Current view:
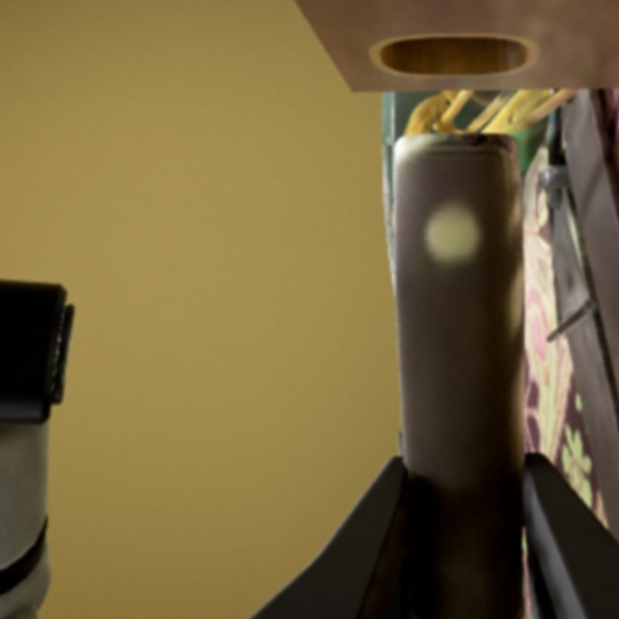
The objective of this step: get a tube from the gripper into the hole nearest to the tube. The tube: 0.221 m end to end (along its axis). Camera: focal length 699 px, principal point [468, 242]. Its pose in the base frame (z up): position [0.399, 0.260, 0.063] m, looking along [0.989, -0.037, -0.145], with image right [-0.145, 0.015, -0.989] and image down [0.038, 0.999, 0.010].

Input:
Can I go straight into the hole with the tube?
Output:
No. Tilt the tube's tail end 7° toward the viewer, pivoting on its leading end. Move the tube 8.1 mm toward the viewer. Then push it straight in.

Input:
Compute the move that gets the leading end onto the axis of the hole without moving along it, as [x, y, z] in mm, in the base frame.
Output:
[-8.0, 0.0, 1.1]

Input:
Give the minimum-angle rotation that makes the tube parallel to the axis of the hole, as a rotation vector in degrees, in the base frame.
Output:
[1, 0, 7]

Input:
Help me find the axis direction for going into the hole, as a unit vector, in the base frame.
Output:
[0.00, -1.00, 0.00]

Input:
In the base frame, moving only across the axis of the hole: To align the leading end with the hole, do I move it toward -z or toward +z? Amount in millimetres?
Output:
1.1 mm +z
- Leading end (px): [456, 135]
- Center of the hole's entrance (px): [454, 57]
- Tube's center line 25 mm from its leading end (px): [460, 301]
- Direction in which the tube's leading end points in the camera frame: [-0.02, -1.00, -0.08]
